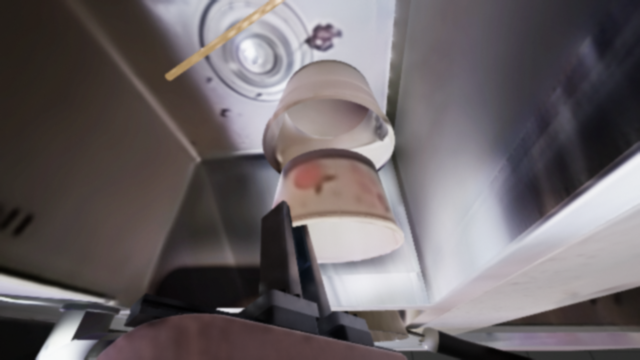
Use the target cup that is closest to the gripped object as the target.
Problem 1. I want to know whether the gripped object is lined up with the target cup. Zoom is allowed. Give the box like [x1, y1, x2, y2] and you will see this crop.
[200, 60, 480, 340]
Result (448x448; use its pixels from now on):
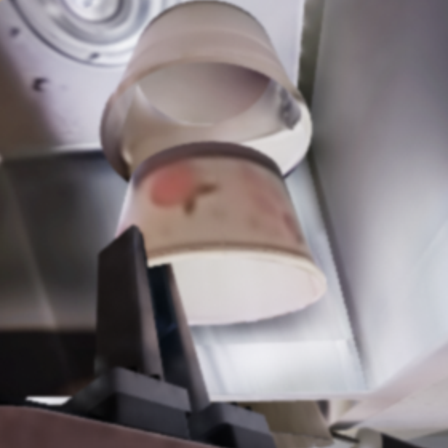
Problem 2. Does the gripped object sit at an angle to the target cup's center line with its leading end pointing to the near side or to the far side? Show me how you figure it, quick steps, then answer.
If it were straight, the gripped object would be seen about 53° from end-on
It's seen about 58° from end-on
Its tail end leans 58 - 53 = 5° to the far side, so its leading end points to the near side
Answer: Near side
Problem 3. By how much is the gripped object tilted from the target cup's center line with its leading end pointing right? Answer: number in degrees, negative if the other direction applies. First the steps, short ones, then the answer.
Leading end at (206, 189)
50 mm back along its center line: (209, 269)
If it were straight, that would be at (207, 266)
The difference has a component of 2.2 px right
At about 1.9 px/mm, that's 2.2 / 1.9 = 1.2 mm
Its tail end leans asin(1.2 / 50) = 1° that way, so its leading end points left
Answer: -1
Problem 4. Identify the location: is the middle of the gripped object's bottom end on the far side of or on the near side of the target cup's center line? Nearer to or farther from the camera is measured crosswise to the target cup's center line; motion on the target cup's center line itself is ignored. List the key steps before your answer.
Leading end at (206, 189), target cup at (204, 146)
Gap along the axis ≈ 27.8 mm
Pushed straight in, it lands at (205, 155)
Its miss has a component of 8.4 px to the far side
Scale that way ≈ 1.07 px/mm
Offset = 8.4 / 1.07 = 7.9 mm
Answer: Far side
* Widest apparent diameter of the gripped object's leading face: 154 px
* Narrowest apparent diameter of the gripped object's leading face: 83 px
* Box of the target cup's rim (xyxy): [106, 61, 305, 202]
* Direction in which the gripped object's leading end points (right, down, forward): [-0.02, -0.85, 0.53]
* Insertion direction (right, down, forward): [0.01, -0.80, 0.59]
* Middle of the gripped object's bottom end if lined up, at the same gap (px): (205, 181)
